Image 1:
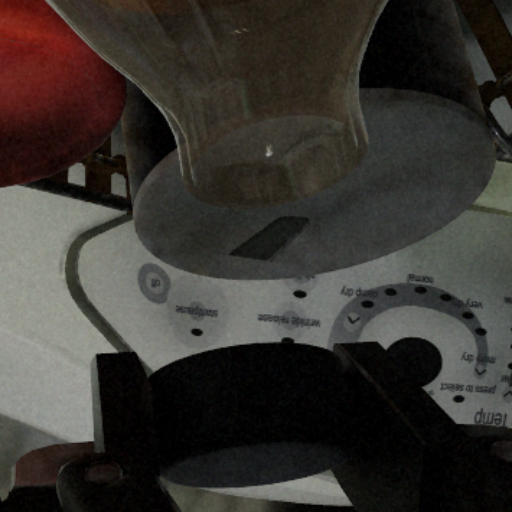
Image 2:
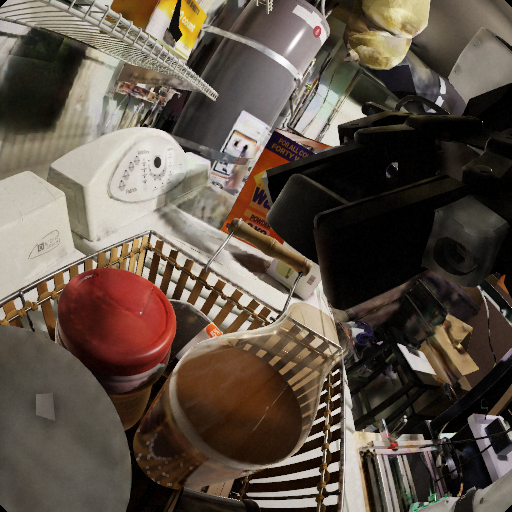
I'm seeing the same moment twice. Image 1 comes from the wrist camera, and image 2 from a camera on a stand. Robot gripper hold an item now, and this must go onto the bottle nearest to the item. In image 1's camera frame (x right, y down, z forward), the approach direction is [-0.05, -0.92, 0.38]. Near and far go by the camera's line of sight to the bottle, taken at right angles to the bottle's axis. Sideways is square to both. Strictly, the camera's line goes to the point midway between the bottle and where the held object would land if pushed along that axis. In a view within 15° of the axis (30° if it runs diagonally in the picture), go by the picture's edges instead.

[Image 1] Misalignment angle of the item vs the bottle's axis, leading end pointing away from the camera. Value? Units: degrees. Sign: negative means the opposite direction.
-1
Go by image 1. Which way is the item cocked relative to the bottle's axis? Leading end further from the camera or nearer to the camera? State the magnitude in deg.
1° nearer
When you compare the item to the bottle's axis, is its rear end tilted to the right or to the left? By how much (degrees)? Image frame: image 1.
0°
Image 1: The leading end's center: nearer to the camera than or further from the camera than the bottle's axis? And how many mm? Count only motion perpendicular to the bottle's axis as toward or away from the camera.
17.8 mm further
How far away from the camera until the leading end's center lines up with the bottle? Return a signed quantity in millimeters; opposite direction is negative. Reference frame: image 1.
-17.8
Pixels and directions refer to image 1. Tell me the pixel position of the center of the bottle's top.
(274, 163)
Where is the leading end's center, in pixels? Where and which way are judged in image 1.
(240, 377)
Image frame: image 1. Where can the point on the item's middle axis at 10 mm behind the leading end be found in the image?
(249, 441)
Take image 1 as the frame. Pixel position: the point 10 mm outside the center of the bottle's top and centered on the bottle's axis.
(284, 225)
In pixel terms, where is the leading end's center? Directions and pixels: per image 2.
(314, 243)
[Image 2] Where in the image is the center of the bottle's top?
(319, 328)
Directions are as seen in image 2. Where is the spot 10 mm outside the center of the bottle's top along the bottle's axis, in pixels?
(337, 308)
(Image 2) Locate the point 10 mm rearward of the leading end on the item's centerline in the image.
(334, 212)
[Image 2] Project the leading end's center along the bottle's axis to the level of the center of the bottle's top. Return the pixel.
(268, 309)
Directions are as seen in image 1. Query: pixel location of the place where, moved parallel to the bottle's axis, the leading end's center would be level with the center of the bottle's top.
(219, 231)
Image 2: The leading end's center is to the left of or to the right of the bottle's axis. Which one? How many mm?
17.1 mm left
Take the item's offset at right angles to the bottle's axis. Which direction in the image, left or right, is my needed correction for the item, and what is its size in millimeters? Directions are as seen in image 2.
Right, 17.1 mm
